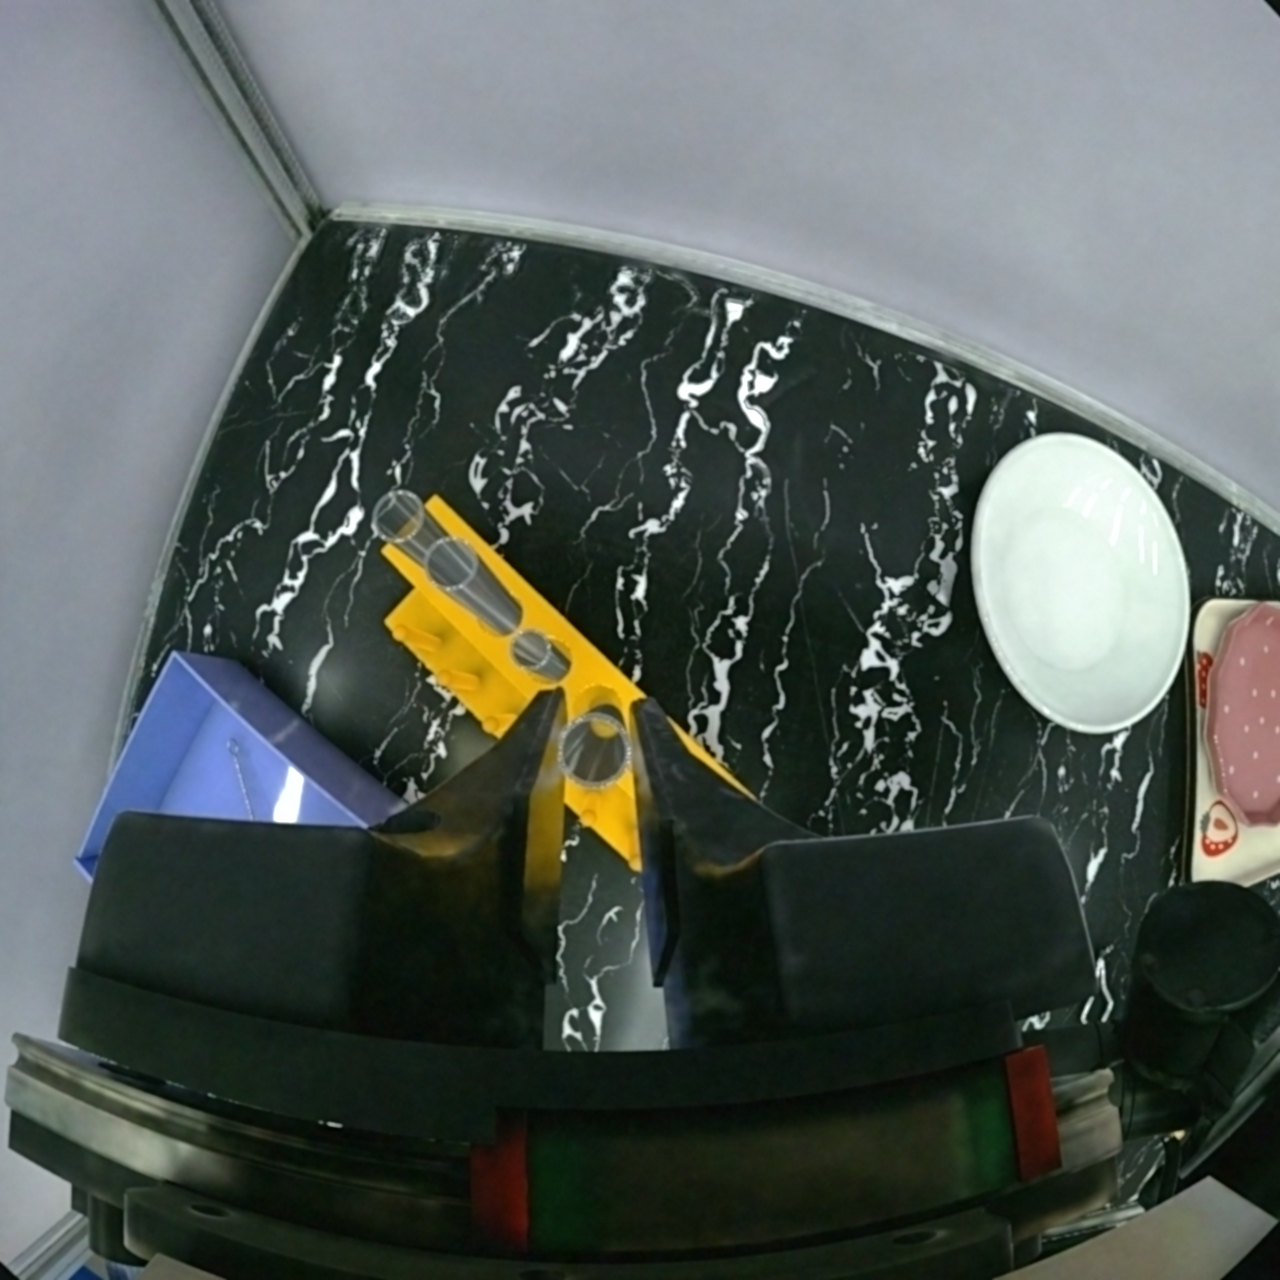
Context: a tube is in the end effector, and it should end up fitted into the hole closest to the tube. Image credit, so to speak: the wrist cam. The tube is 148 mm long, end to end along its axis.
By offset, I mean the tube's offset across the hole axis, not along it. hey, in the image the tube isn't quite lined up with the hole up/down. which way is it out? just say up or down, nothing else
down
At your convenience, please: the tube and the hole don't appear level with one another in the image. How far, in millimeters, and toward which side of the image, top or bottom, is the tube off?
Toward the bottom, 5.3 mm
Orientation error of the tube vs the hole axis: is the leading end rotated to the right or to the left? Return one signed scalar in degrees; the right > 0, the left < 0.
0
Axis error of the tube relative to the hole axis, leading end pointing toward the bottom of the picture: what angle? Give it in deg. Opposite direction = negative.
-1
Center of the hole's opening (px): [598, 708]
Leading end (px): [606, 720]
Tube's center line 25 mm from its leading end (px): [605, 723]
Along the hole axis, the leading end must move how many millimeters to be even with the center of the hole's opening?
Unclear when looking along the axis: about 16 to 47 mm. A side view would settle it.
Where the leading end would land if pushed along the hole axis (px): [607, 719]
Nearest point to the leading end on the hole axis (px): [596, 708]
